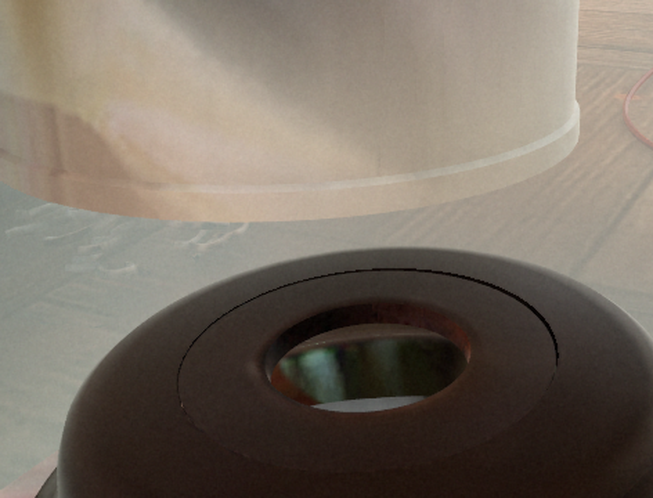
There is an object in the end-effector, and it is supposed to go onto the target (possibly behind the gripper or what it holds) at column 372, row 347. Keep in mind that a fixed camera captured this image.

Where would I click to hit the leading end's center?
[292, 126]

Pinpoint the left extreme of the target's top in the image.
[146, 370]

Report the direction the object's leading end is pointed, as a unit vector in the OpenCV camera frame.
[0.00, 0.93, 0.36]

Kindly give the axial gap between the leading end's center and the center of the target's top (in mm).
20.7

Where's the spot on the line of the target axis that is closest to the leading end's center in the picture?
[357, 167]

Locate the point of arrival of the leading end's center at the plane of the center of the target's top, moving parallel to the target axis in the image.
[310, 291]

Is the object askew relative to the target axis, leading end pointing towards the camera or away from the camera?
towards

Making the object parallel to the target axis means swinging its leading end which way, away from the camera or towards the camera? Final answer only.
away

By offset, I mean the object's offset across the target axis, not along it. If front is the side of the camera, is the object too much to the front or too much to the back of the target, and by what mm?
Too much to the back, 14.4 mm.

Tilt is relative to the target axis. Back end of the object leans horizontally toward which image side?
Right

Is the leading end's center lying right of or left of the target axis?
left

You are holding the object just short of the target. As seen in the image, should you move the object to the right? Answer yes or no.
Yes

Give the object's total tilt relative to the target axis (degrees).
5
